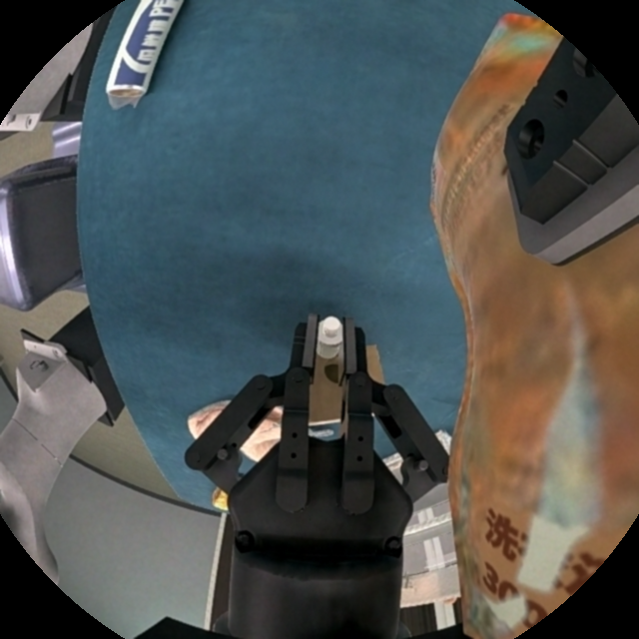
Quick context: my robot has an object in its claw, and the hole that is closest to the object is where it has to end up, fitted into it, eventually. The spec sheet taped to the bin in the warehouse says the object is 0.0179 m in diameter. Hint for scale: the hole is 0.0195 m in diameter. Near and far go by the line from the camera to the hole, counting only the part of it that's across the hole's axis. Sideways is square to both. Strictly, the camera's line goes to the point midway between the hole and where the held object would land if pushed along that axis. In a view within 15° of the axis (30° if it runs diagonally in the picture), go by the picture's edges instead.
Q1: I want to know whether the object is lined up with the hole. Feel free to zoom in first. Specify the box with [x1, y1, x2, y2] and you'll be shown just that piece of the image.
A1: [280, 300, 390, 410]
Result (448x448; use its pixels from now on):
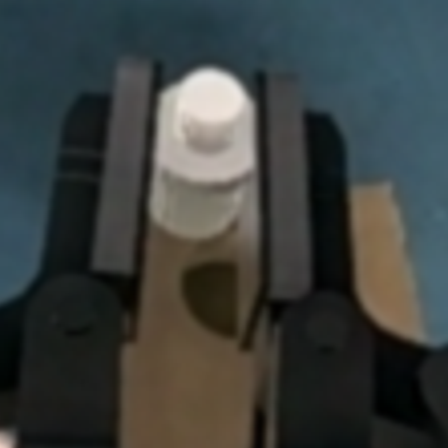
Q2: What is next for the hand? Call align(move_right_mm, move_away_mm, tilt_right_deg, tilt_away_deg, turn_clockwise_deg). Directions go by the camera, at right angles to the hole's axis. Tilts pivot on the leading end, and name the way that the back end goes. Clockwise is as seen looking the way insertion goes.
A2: align(13.0, -2.8, 8, -7, 0)
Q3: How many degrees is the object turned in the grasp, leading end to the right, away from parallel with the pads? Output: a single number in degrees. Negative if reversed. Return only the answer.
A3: -0.3
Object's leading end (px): (193, 200)
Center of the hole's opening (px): (236, 284)
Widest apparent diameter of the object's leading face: 93 px
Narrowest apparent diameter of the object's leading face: 79 px
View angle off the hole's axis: 20.1°
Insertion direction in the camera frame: [-0.13, 0.46, 0.88]
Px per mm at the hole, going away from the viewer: 5.4
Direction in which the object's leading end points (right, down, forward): [-0.07, 0.61, 0.79]
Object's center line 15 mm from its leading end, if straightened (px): (209, 163)
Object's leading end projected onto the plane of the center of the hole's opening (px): (177, 235)
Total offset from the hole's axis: 13 mm
